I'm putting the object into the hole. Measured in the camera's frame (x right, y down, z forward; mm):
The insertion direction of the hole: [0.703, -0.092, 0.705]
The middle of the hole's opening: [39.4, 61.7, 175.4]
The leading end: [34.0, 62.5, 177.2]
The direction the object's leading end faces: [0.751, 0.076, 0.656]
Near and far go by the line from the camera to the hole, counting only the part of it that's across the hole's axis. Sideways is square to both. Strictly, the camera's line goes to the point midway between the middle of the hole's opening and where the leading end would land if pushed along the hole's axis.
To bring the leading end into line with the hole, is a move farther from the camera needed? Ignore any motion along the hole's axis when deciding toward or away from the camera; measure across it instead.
No

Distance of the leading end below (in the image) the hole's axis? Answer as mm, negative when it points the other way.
-2.7

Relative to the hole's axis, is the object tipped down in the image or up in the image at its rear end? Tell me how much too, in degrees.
Up, 10°
